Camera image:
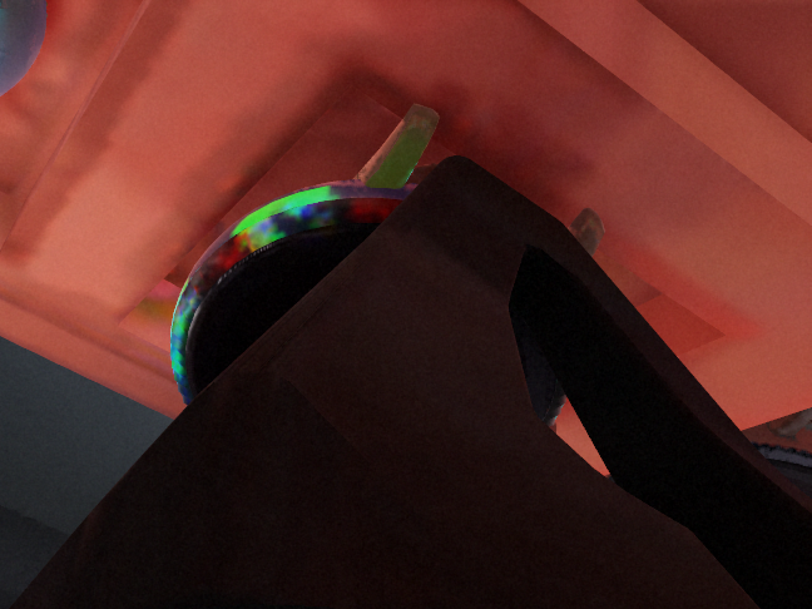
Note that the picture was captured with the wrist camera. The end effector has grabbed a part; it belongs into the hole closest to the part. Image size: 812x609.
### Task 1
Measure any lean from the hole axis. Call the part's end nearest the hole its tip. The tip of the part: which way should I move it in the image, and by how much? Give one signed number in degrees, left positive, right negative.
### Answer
-8°

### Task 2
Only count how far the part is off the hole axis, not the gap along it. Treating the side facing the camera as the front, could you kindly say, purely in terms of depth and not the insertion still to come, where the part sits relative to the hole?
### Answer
In front of it

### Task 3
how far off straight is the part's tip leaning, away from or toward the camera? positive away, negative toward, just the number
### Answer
+19°
